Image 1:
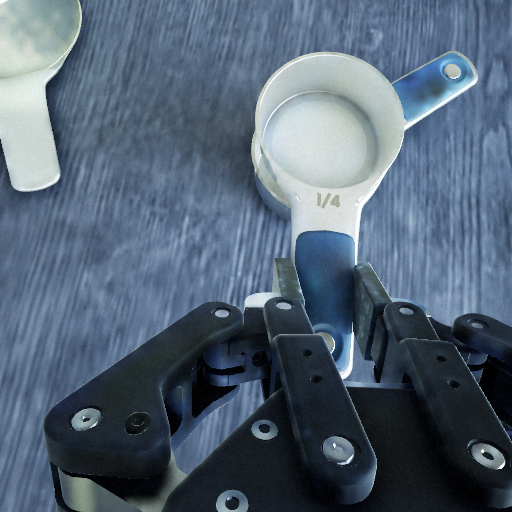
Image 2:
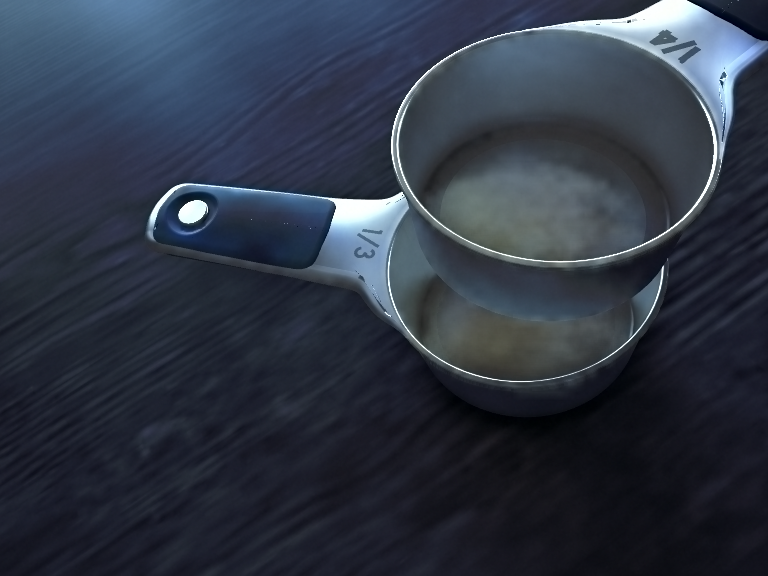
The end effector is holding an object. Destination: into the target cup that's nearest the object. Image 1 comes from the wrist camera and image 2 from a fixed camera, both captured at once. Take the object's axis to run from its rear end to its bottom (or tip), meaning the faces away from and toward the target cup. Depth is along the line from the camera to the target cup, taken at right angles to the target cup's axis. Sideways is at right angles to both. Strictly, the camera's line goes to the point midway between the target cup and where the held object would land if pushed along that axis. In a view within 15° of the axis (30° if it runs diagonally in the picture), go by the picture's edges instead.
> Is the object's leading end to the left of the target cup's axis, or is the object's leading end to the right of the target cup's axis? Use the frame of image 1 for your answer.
left

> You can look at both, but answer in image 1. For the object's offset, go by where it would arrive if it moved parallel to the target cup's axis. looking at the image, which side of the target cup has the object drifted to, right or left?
left

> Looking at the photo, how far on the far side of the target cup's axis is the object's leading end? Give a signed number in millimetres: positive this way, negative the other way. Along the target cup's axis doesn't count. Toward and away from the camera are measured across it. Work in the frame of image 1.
-5

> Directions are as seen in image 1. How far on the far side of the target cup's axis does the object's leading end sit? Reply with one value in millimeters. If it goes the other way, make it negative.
-5

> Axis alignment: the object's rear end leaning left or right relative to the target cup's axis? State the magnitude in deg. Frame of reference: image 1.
left, 1°

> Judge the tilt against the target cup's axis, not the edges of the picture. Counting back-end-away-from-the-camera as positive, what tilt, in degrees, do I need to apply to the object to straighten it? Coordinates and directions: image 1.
5 degrees

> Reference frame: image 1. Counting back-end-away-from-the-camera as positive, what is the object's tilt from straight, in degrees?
-5 degrees
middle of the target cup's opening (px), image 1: (317, 151)
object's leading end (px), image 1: (319, 145)
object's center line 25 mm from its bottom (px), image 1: (330, 119)
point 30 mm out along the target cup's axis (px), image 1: (334, 119)
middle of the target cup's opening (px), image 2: (519, 257)
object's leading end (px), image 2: (540, 215)
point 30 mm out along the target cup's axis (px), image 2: (513, 173)
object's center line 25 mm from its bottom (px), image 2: (551, 132)
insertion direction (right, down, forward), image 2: [0.20, 0.52, 0.83]
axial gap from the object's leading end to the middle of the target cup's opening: 15 mm
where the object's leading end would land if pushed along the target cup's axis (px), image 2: (541, 252)
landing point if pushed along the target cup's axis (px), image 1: (312, 159)
